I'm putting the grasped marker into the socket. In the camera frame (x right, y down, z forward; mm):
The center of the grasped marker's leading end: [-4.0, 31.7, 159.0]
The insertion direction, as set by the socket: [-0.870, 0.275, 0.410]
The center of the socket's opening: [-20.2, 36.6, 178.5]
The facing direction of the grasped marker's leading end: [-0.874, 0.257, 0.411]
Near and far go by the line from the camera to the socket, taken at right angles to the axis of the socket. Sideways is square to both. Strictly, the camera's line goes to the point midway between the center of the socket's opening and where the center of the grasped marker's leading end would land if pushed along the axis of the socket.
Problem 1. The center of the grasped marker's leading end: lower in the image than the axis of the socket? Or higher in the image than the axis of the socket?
Lower
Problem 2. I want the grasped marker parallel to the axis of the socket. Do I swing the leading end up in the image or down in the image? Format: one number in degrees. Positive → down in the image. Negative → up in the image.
1
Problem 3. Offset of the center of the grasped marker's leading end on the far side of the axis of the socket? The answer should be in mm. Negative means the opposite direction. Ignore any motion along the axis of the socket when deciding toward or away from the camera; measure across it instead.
-10.7
